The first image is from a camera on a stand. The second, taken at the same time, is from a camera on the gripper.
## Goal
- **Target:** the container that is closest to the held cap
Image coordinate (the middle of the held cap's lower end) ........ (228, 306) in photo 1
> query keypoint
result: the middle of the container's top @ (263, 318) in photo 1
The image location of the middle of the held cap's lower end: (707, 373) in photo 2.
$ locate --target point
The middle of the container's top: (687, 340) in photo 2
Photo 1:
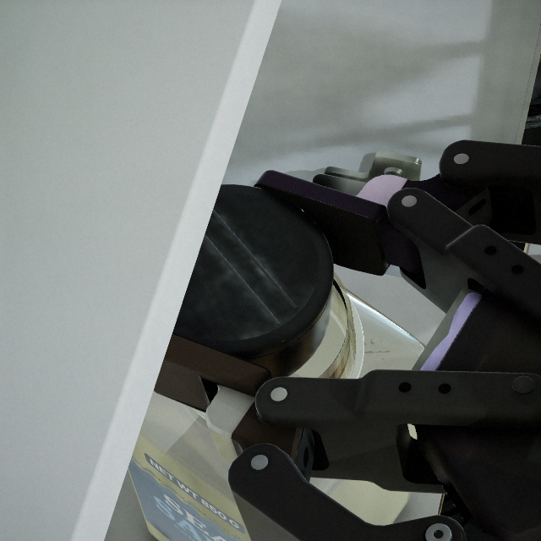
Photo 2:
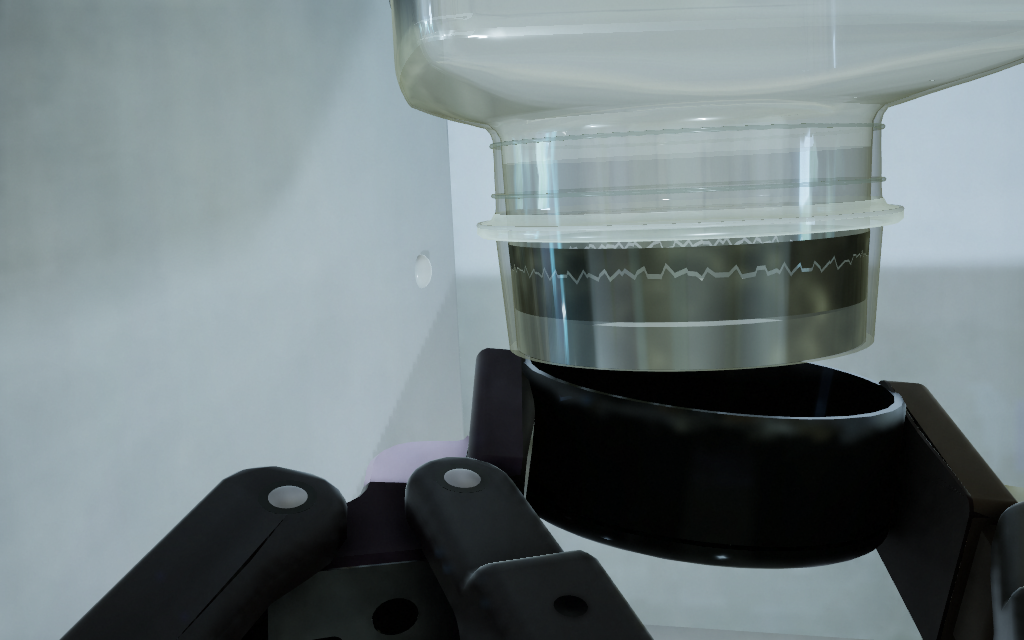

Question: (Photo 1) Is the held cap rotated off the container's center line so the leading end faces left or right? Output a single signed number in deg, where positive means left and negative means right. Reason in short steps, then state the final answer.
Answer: Leading end at (228, 306)
10 mm back along its center line: (228, 285)
If it were straight, that would be at (226, 289)
The difference has a component of 2.4 px right
At about 3.81 px/mm, that's 2.4 / 3.81 = 0.6 mm
Its back end leans asin(0.6 / 10) = 3° that way, so its leading end points left
Final answer: 3
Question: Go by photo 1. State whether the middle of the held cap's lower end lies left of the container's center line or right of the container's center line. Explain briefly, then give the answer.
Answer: Leading end at (228, 306), container at (263, 318)
Gap along the axis ≈ 6.2 mm
Pushed straight on, it lands at (229, 316)
Its miss has a component of 33.0 px left
Scale that way ≈ 3.67 px/mm
Offset = 33.0 / 3.67 = 9.0 mm
Final answer: Left
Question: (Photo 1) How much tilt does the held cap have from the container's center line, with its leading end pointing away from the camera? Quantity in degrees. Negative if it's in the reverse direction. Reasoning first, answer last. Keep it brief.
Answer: Leading end at (228, 306)
10 mm back along its center line: (228, 285)
If it were straight, that would be at (226, 289)
The difference has a component of 3.9 px away from the camera
At about 3.36 px/mm, that's 3.9 / 3.36 = 1.2 mm
Its back end leans asin(1.2 / 10) = 7° that way, so its leading end points towards the camera
Final answer: -7
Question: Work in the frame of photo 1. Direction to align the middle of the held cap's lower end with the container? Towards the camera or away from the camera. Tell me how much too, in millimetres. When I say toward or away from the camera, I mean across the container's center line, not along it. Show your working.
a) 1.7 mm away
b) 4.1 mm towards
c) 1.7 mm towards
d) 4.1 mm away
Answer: Photo 1: leading end at (228, 306), container at (263, 318)
Photo 2: leading end at (707, 373), container at (687, 340)
Let g be the gap along the axis, d the offset away from photo 1's camera, and s the offset to the right in photo 1
s ≈ -9.0 mm
In photo 1 it looks 4.1 mm out along the axis: 0.45 g + 0.89 d + 0.02 s = 4.1
In photo 2 it looks 4.8 mm out along the axis: 0.99 g - 0.07 d + 0.13 s = 4.8
Solving: g = 6.2 mm, d = 1.7 mm
Final answer: c
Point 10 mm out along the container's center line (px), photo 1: (261, 301)
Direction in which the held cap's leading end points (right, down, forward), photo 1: [-0.02, 0.58, 0.82]
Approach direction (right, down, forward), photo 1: [0.03, 0.48, 0.88]
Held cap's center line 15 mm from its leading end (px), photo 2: (696, 474)
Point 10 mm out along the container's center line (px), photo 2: (689, 412)
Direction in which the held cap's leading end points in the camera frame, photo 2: [0.08, -0.99, -0.14]
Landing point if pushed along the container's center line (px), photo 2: (706, 330)
